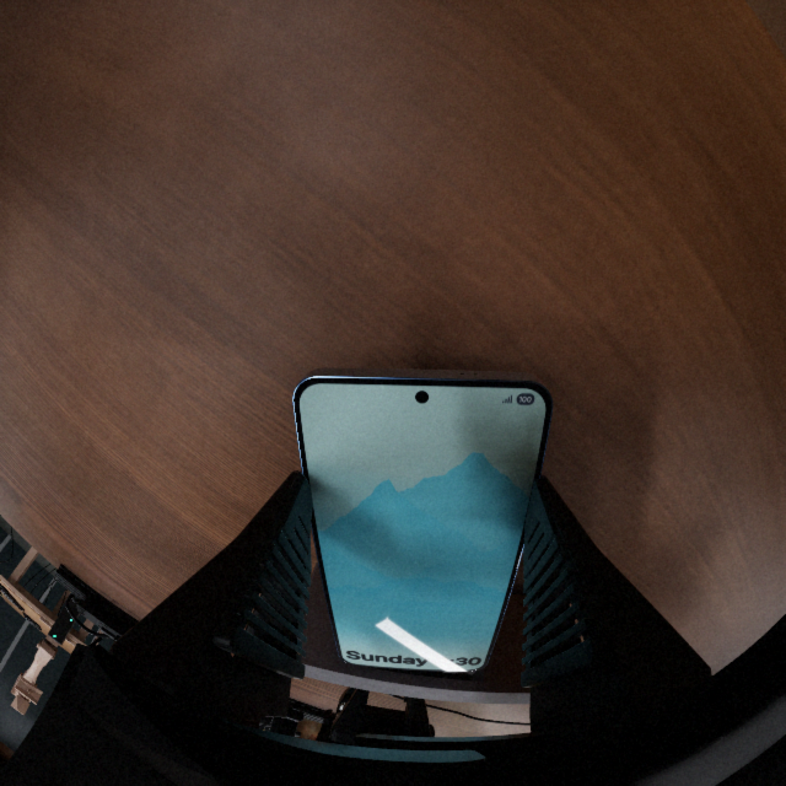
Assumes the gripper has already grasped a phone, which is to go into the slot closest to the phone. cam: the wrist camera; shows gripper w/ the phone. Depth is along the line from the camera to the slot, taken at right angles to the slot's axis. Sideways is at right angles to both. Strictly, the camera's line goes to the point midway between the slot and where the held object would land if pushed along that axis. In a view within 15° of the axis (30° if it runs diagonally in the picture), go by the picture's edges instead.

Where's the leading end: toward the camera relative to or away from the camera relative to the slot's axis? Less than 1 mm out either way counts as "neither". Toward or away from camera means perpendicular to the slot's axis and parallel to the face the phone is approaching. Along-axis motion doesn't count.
toward

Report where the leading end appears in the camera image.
(412, 664)

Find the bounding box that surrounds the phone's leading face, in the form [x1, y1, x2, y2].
[346, 652, 477, 671]

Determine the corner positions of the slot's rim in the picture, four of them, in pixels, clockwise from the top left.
(344, 644), (483, 664), (483, 681), (340, 661)

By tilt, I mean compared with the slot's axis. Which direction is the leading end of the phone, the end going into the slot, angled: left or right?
right

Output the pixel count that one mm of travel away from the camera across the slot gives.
1.8

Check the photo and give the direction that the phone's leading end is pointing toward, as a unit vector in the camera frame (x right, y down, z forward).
[0.01, 0.93, 0.37]

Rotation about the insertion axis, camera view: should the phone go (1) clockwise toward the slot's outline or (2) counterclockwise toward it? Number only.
1

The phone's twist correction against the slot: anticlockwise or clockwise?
The twist correction is clockwise.

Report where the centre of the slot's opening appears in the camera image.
(414, 665)

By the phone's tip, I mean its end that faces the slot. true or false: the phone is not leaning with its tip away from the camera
true

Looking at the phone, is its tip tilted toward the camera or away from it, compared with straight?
toward

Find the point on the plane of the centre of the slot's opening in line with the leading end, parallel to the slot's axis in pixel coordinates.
(409, 669)

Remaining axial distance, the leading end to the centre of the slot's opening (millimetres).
8.4 mm

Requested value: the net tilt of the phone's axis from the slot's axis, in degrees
13
